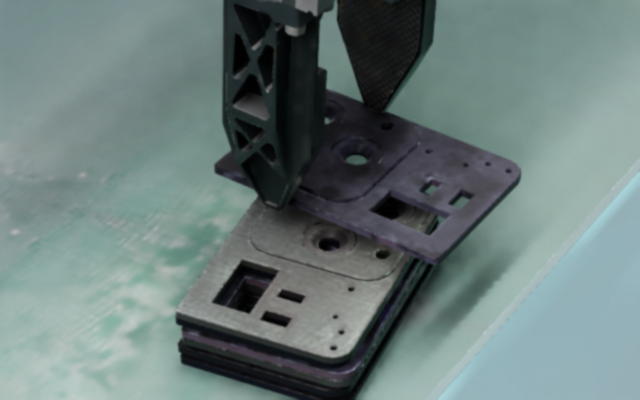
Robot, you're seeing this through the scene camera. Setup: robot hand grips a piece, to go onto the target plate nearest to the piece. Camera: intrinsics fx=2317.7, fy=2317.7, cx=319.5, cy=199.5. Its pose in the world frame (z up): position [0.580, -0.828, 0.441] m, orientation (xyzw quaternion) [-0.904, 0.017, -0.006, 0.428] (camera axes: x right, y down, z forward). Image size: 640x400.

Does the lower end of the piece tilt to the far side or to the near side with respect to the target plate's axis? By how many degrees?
1° to the near side
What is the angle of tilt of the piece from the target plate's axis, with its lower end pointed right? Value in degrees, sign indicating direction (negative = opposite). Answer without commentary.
-1
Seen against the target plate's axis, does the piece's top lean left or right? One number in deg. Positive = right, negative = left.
+1
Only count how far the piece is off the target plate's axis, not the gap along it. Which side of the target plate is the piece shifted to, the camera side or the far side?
The far side, 12.6 mm.
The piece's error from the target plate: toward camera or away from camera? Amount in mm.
Away from camera, 12.6 mm.
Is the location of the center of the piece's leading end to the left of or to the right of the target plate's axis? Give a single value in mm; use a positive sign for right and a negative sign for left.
+7.5
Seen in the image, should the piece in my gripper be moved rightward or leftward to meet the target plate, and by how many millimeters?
Leftward, 7.5 mm
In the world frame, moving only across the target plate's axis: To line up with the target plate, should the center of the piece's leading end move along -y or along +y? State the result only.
-y
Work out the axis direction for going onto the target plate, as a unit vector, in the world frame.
[0.00, 0.00, -1.00]
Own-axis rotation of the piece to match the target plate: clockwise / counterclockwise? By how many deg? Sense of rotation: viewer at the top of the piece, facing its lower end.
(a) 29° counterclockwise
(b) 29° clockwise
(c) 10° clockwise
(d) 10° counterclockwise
d
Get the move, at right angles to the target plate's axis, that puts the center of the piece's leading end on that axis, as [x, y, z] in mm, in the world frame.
[-8.2, -12.2, 0.0]
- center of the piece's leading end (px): (370, 172)
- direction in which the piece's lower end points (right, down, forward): [-0.01, 0.79, 0.62]
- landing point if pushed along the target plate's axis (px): (370, 192)
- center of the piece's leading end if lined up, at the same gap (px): (343, 200)
